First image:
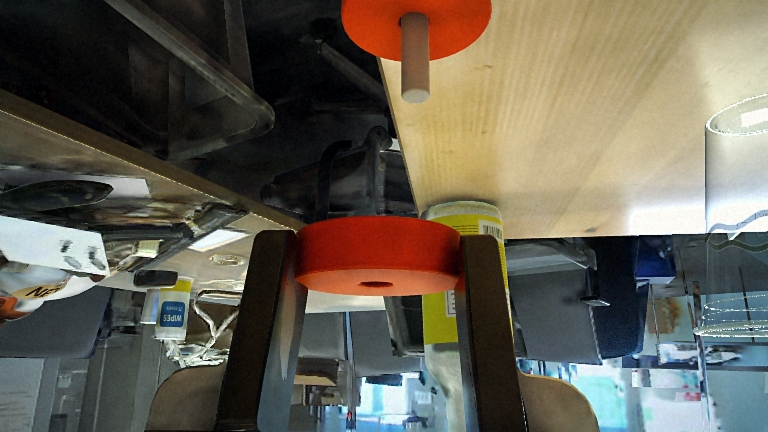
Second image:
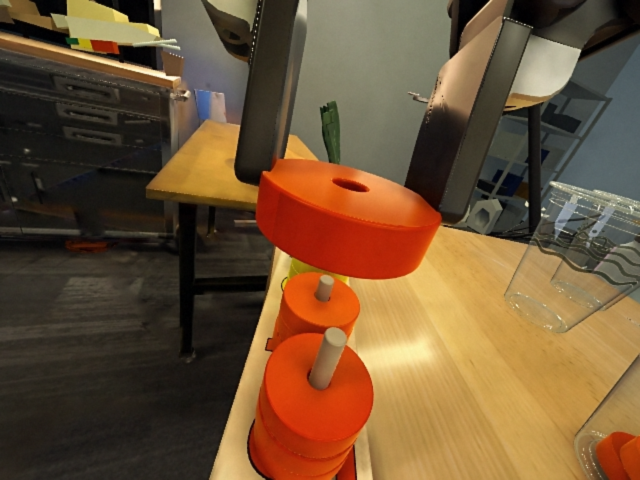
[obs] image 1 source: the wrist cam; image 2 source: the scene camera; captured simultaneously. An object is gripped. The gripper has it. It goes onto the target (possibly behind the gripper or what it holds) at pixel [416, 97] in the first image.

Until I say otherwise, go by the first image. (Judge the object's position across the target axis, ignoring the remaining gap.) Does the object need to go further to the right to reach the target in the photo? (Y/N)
Y
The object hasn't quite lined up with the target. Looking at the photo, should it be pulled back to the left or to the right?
It should be pulled back to the right.
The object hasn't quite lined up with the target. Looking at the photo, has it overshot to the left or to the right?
It has overshot to the left.
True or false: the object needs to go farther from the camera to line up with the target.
False
